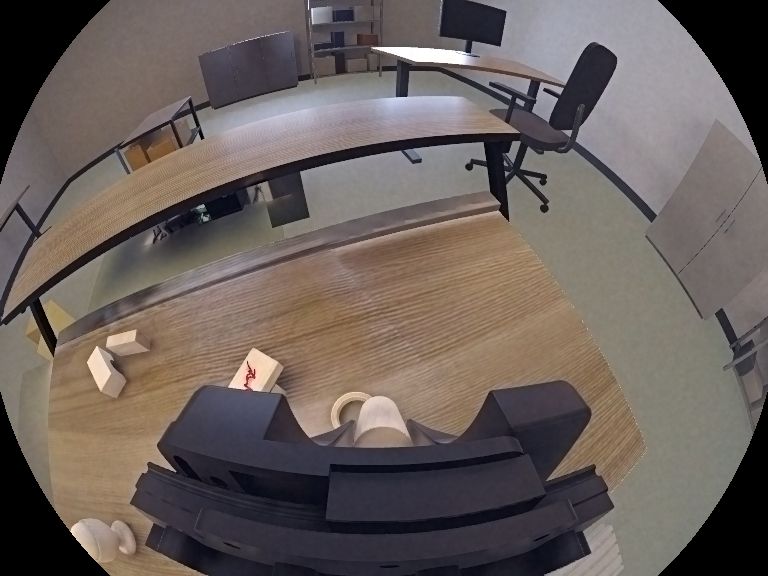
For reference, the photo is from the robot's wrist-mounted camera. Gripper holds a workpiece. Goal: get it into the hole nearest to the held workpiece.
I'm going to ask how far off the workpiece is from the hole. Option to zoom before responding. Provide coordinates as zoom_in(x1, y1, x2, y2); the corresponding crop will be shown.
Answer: zoom_in(310, 300, 460, 450)
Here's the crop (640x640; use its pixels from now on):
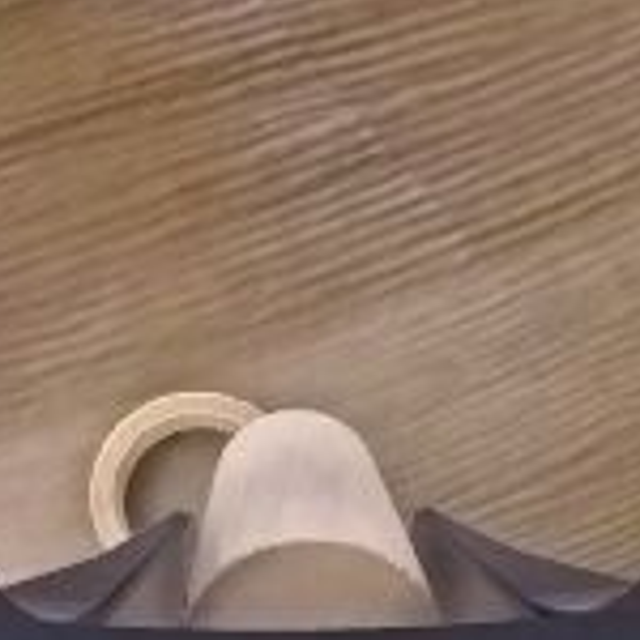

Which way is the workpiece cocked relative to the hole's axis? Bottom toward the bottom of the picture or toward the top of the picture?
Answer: up

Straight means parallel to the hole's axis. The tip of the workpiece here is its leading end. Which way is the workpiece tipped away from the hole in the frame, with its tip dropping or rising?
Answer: rising

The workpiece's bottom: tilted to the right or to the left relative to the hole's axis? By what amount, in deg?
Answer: left, 1 degree

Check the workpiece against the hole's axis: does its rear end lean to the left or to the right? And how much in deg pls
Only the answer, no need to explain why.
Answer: right, 1 degree

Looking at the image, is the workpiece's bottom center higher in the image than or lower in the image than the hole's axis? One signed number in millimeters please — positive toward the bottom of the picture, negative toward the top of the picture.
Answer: 0
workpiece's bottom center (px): (296, 488)
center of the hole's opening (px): (196, 493)
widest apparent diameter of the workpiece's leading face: 164 px
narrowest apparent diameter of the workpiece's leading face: 153 px
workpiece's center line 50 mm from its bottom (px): (302, 563)
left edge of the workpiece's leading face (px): (214, 486)
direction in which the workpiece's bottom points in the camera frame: [-0.03, 0.24, 0.97]
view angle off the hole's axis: 8 degrees

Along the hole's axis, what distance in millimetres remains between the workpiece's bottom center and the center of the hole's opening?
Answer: Can't tell exactly from nearly end-on: probably 4 to 28 mm. A look from the side would help.
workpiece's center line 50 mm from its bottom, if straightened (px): (298, 444)
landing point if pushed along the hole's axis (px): (295, 497)
